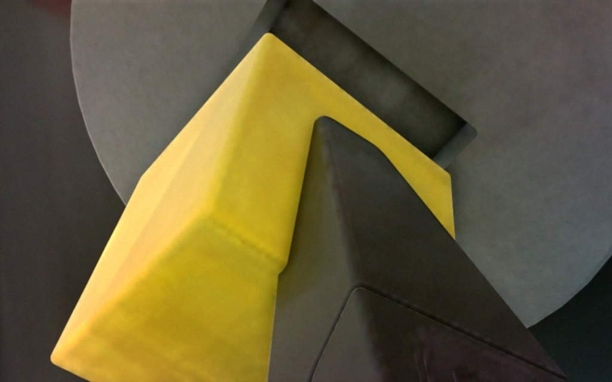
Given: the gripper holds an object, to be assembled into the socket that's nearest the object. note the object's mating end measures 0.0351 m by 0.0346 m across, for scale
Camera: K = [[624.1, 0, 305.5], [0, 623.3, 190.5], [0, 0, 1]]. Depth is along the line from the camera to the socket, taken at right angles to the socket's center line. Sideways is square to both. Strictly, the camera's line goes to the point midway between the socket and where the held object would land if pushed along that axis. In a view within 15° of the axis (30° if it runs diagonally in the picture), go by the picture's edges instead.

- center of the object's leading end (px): (290, 174)
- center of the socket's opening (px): (317, 139)
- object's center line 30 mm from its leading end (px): (254, 335)
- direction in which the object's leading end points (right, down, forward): [0.12, -0.66, 0.74]
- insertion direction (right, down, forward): [0.36, -0.51, 0.78]
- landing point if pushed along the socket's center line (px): (311, 147)
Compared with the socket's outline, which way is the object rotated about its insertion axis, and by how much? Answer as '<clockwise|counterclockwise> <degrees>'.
clockwise 9
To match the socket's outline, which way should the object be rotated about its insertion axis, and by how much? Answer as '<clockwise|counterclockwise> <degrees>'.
counterclockwise 9
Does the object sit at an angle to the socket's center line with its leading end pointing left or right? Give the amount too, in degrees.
left, 16 degrees
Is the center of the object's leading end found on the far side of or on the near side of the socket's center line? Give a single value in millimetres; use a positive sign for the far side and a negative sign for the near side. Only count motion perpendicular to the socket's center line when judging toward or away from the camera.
2.1
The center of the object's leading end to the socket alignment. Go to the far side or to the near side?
near side
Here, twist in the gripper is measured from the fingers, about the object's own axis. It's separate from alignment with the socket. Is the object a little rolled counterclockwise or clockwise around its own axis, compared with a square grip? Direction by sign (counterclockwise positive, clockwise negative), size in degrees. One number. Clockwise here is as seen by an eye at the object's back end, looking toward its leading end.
1
